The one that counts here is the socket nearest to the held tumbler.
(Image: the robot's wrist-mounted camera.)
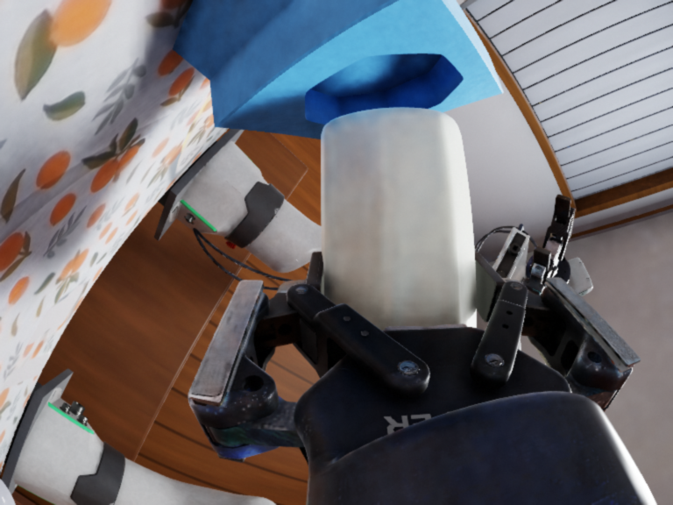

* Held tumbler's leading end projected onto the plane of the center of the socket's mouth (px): (385, 111)
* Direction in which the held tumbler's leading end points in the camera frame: [-0.08, -0.98, -0.20]
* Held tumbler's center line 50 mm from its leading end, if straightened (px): (411, 221)
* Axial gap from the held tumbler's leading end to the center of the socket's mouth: 6 mm
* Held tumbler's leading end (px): (388, 122)
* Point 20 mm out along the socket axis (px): (394, 138)
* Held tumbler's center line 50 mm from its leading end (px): (395, 222)
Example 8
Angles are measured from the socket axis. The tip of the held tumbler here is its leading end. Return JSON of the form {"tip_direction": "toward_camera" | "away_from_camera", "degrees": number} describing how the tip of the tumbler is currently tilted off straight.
{"tip_direction": "toward_camera", "degrees": 7}
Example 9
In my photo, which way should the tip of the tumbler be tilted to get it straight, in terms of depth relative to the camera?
Away from the camera
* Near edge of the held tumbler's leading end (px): (381, 106)
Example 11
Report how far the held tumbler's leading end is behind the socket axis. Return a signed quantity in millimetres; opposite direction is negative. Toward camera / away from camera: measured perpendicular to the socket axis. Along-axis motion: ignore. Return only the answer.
+19
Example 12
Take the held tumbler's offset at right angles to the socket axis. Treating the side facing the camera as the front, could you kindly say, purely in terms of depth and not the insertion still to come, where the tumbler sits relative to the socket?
Behind it
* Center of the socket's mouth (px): (383, 96)
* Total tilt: 12 degrees
